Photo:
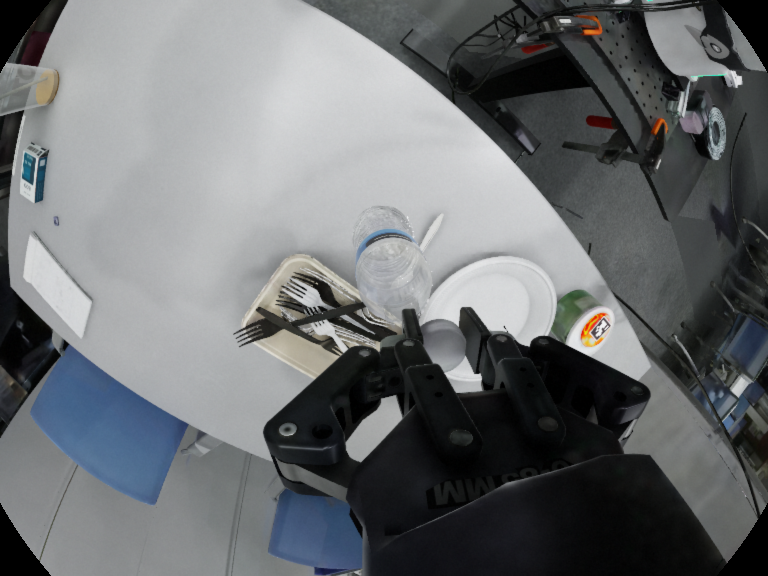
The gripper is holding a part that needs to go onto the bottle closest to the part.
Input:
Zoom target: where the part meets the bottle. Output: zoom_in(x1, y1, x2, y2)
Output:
zoom_in(370, 250, 500, 380)
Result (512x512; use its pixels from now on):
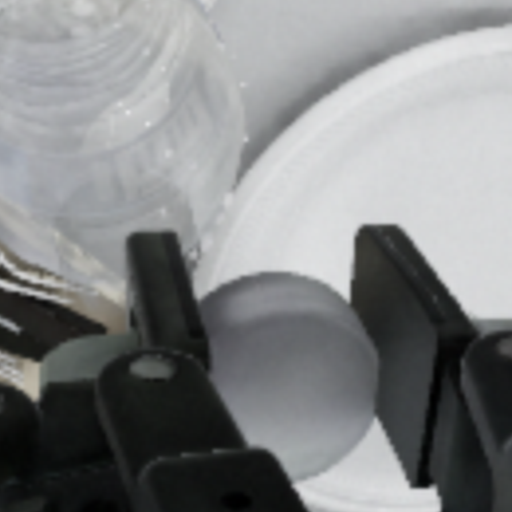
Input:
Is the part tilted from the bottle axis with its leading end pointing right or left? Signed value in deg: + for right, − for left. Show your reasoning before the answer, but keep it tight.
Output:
Leading end at [263, 359]
10 mm back along its center line: [278, 396]
If it were straight, that would be at [280, 403]
The difference has a component of 0.1 px left
At about 7.29 px/mm, that's 0.1 / 7.29 = 0.0 mm
Its rear end leans asin(0.0 / 10) = 0° that way
Answer: 0
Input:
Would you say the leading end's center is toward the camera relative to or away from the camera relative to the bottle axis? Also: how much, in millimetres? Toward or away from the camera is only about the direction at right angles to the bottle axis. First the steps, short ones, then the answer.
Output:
Leading end at [263, 359], bottle at [130, 259]
Gap along the axis ≈ 35.8 mm
Pushed straight on, it lands at [214, 229]
Its miss has a component of 2.8 px toward the camera
Scale that way ≈ 4.91 px/mm
Offset = 2.8 / 4.91 = 0.6 mm
Answer: toward, 0.6 mm
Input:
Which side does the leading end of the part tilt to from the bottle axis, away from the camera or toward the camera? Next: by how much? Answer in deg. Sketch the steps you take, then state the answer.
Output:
If it were straight, the part would be seen about 41° from end-on
It's seen about 33° from end-on
Its rear end leans 41 - 33 = 8° toward the camera, so its leading end points away from the camera
Answer: away, 8°
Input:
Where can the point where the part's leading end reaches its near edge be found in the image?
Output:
[238, 273]
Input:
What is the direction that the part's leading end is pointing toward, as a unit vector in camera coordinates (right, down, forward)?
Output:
[-0.05, -0.36, 0.93]
